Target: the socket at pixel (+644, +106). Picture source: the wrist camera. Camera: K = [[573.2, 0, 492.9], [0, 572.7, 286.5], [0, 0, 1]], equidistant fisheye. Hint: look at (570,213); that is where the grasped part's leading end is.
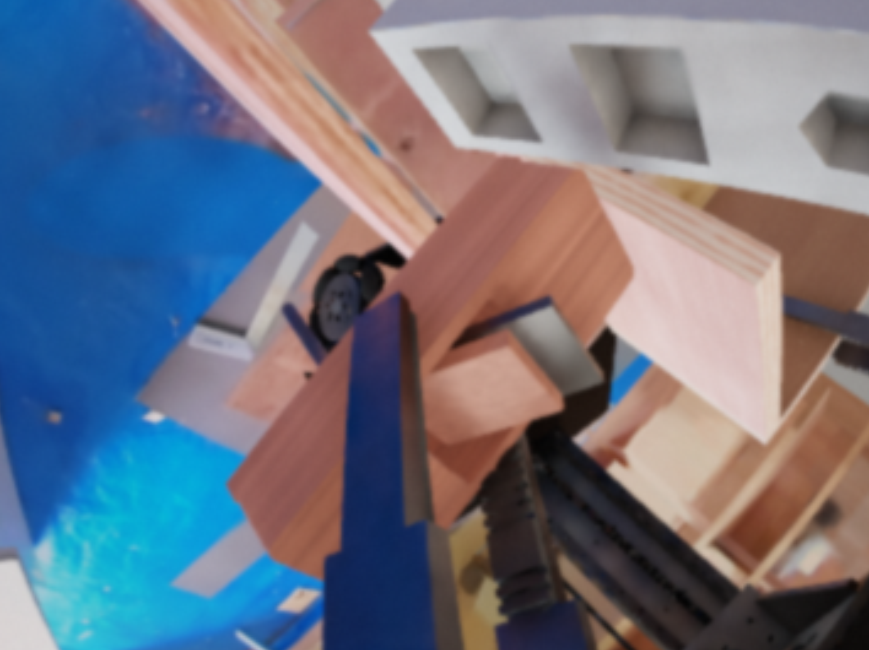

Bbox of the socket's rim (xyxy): [567, 44, 710, 166]
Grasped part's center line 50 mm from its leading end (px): (452,362)
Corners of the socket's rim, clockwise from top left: (567,44), (681,48), (710,166), (615,151)
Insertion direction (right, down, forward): [0.45, -0.85, 0.27]
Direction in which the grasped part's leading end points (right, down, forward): [0.60, -0.75, 0.27]
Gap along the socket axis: 25.8 mm
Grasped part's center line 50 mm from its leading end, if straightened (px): (484,383)
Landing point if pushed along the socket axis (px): (605,141)
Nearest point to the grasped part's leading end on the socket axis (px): (607,186)

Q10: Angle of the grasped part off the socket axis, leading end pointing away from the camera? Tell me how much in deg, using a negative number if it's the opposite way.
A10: 1

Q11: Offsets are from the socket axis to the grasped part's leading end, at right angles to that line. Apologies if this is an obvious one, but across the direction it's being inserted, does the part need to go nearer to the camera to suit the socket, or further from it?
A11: nearer

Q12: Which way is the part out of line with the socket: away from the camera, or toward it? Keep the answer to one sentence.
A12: It is out of line away from the camera.

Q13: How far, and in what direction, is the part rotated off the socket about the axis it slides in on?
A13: 10 degrees counterclockwise

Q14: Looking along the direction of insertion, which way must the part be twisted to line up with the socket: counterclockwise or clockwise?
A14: clockwise
